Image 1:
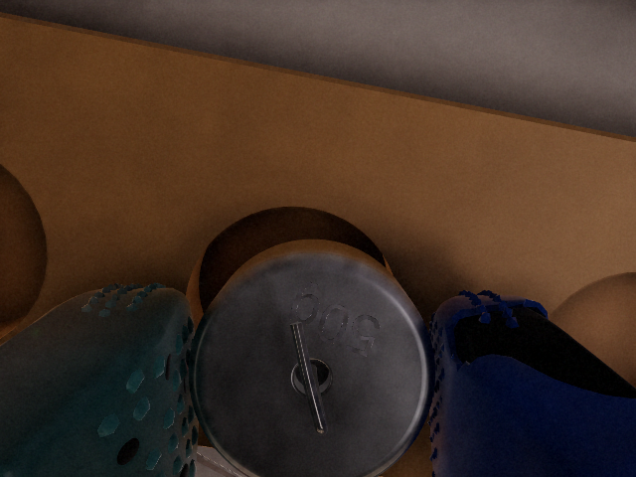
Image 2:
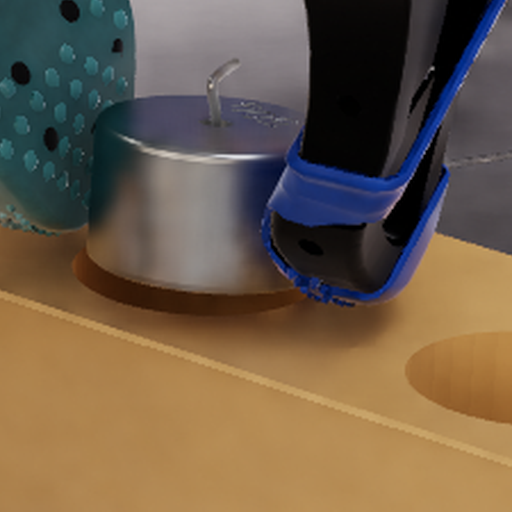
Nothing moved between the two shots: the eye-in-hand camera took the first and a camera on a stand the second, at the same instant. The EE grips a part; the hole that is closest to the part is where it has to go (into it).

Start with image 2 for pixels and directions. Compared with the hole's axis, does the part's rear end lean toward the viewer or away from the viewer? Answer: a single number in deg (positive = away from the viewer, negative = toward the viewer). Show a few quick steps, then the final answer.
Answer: Leading end at (205, 262)
20 mm back along its center line: (220, 73)
If it were straight, that would be at (215, 77)
The difference has a component of 5.2 px away from the viewer
At about 3.1 px/mm, that's 5.2 / 3.1 = 1.7 mm
Its rear end leans asin(1.7 / 20) = 5° that way, so its leading end points toward the viewer
=> 5
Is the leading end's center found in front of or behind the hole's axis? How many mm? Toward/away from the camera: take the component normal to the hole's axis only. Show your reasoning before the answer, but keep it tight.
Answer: Image 2: leading end at (205, 262), hole at (196, 270)
Image 1: leading end at (312, 342), hole at (292, 312)
Let g be the gap along the axis, d the offset away from image 2's camera, and s the offset to the right in image 2
s ≈ 0.9 mm
In image 2 it looks 0.9 mm out along the axis: 0.94 g + 0.35 d = 0.9
In image 1 it looks 3.3 mm out along the axis: 0.28 g - 0.84 d - 0.47 s = 3.3
Solving: g = 2.3 mm, d = -3.7 mm
=> 3.7 mm in front
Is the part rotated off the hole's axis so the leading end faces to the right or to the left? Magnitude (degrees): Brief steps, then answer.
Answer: Leading end at (205, 262)
20 mm back along its center line: (220, 73)
If it were straight, that would be at (215, 77)
The difference has a component of 4.7 px to the right
At about 9.88 px/mm, that's 4.7 / 9.88 = 0.5 mm
Its rear end leans asin(0.5 / 20) = 1° that way, so its leading end points to the left
=> 1 degree left
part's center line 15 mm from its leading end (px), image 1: (311, 378)
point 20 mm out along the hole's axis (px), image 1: (289, 372)
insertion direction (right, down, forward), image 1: [-0.02, -0.18, 0.98]
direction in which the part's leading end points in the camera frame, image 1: [0.00, -0.10, 1.00]
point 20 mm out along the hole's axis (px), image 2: (206, 87)
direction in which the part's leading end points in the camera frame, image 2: [-0.08, 0.96, 0.28]
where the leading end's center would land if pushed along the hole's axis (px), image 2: (204, 283)
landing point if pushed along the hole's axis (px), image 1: (312, 336)
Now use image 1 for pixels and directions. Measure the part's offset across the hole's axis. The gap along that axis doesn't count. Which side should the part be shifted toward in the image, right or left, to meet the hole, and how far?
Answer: Left, 2.4 mm
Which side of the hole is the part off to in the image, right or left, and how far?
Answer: Right, 2.4 mm
